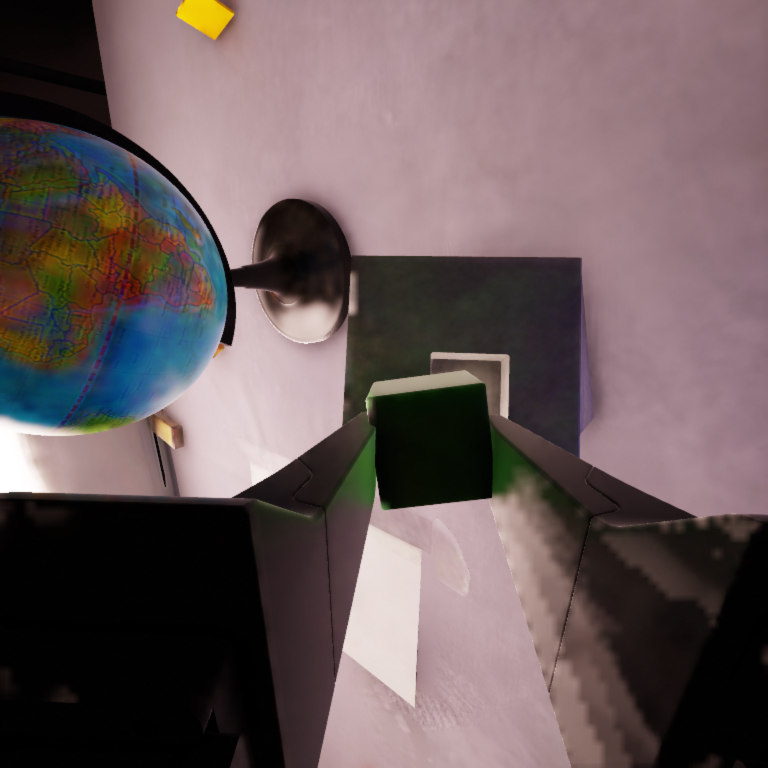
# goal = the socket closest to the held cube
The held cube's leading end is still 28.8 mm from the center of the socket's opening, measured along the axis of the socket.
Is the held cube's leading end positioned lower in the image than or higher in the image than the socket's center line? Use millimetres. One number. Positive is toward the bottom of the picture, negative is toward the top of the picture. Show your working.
Leading end at [425, 421], socket at [468, 391]
Gap along the axis ≈ 28.8 mm
Pushed straight in, it lands at [425, 421]
Its miss has a component of 29.4 px toward the bottom of the picture
Scale that way ≈ 2.81 px/mm
Offset = 29.4 / 2.81 = 10.5 mm
Answer: 10.5
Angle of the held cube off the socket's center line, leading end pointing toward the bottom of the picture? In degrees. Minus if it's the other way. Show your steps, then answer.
Leading end at [425, 421]
20 mm back along its center line: [430, 440]
If it were straight, that would be at [425, 422]
The difference has a component of 18.4 px toward the bottom of the picture
At about 4.14 px/mm, that's 18.4 / 4.14 = 4.4 mm
Its tail end leans asin(4.4 / 20) = 13° that way, so its leading end points toward the top of the picture
Answer: -13
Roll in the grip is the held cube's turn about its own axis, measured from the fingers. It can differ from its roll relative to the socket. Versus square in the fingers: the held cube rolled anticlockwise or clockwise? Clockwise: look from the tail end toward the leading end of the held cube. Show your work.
Across its leading end, its midline runs from [378, 427] to [472, 415]
Square in the fingers, that would run from [378, 420] to [472, 422]
So it's rolled about 9° anticlockwise
Answer: Anticlockwise
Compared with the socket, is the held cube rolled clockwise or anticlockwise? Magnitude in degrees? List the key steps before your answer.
Across its leading end, its midline runs from [378, 427] to [472, 415]
Matched to the socket, that would run from [378, 419] to [472, 423]
So it's rolled about 10° anticlockwise
Answer: Anticlockwise, 10 deg
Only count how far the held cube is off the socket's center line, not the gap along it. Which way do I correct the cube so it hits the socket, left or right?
right
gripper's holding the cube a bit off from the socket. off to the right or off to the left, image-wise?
to the left
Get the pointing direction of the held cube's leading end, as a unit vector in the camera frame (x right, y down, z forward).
[0.04, -0.14, 0.99]
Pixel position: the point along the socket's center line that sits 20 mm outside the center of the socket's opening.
[475, 387]
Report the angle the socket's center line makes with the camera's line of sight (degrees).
7 deg
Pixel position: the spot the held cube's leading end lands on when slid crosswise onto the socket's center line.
[478, 385]
